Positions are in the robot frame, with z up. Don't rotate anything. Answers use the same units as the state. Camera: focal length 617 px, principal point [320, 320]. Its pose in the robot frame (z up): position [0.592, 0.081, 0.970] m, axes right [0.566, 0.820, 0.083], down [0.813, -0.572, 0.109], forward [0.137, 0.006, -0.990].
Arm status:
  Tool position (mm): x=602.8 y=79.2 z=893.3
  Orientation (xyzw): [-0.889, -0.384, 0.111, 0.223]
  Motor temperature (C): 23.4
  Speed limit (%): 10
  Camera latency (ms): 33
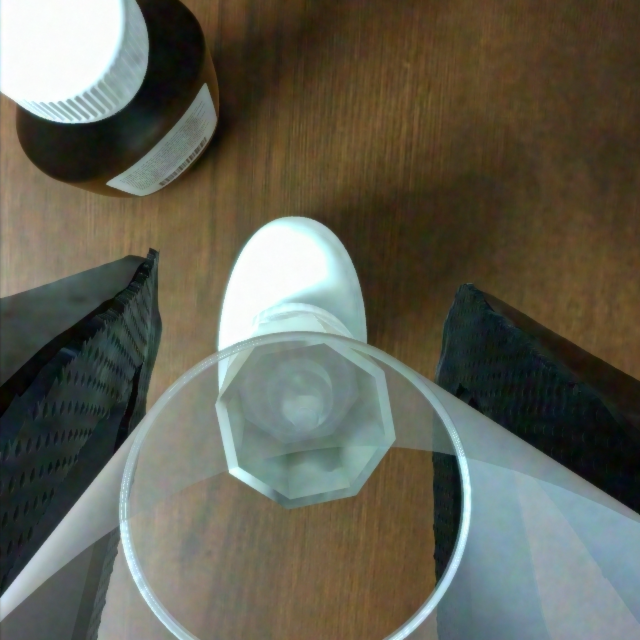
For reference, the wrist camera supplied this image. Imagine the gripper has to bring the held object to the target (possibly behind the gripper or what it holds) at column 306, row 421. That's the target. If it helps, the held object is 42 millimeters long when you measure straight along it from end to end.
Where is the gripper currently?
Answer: x=602.8 y=79.2 z=893.3

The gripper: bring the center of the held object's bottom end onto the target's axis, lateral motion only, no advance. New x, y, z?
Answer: x=605.4 y=80.6 z=893.3

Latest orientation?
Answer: [-0.889, -0.384, 0.111, 0.223]
